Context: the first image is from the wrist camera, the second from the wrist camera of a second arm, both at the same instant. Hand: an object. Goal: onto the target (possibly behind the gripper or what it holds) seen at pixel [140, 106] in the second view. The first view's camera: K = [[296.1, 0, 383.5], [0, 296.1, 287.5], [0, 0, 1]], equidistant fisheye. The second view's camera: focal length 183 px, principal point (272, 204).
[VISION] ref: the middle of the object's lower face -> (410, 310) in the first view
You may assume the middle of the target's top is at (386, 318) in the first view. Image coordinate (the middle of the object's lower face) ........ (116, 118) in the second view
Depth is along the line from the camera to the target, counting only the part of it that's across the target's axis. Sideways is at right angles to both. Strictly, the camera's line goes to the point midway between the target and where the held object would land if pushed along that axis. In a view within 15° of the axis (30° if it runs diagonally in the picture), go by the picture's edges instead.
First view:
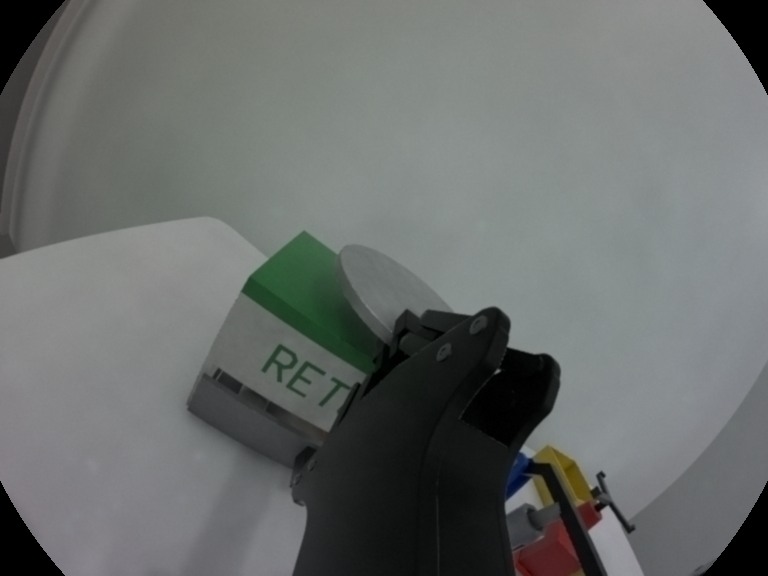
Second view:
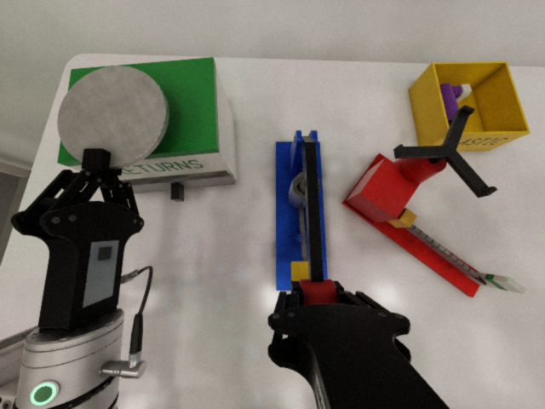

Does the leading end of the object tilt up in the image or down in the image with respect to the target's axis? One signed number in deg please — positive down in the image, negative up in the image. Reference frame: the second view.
-4

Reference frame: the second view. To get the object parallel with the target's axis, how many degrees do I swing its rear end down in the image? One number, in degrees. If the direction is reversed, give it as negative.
-4
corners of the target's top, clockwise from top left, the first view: (248, 275), (303, 229), (451, 337), (492, 428)
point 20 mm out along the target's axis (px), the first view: (404, 297)
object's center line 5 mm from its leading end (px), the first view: (416, 304)
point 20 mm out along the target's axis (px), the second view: (126, 92)
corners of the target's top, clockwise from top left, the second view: (70, 68), (213, 56), (217, 148), (56, 163)
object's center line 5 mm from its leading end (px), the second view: (112, 115)
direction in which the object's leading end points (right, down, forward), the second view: [0.02, 0.13, 0.99]
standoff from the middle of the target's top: 24.4 mm
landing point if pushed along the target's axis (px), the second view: (135, 132)
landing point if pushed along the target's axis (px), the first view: (384, 340)
